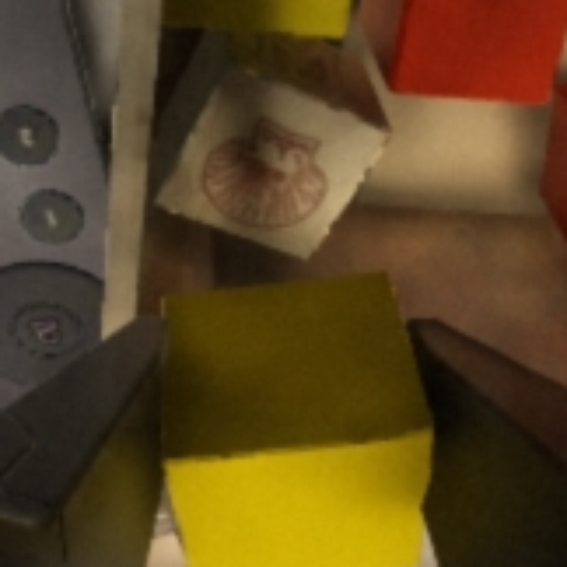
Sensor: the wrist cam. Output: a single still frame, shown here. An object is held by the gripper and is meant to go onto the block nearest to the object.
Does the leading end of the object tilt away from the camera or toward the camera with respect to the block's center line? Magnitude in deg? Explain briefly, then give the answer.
If it were straight, the object would be seen about 45° from end-on
It's seen about 46° from end-on
Its tail end leans 46 - 45 = 1° away from the camera, so its leading end points toward the camera
Final answer: toward, 1°
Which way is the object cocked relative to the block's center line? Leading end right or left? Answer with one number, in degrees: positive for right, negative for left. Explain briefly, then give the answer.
Leading end at [281, 360]
20 mm back along its center line: [297, 476]
If it were straight, that would be at [296, 475]
The difference has a component of 1.7 px right
At about 8.3 px/mm, that's 1.7 / 8.3 = 0.2 mm
Its tail end leans asin(0.2 / 20) = 1° that way, so its leading end points left
Final answer: -1
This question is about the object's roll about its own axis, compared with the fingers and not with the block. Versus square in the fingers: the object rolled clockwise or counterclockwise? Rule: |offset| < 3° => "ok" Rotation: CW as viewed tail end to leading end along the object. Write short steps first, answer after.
Across its leading end, its midline runs from [175, 371] to [385, 347]
Square in the fingers, that would run from [175, 363] to [384, 355]
So it's rolled about 6° counterclockwise
Final answer: counterclockwise
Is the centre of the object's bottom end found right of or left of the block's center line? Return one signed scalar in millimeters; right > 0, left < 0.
-2.7
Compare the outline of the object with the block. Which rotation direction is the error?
Counterclockwise
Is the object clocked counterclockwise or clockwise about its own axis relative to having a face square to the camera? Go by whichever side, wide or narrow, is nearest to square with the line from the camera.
clockwise
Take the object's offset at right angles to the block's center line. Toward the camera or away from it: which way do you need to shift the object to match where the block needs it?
Toward
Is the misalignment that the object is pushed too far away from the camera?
Yes
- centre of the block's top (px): [272, 170]
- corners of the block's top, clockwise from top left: [229, 61], [396, 132], [309, 264], [151, 207]
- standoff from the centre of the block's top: 33.7 mm
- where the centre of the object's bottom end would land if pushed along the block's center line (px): [262, 217]
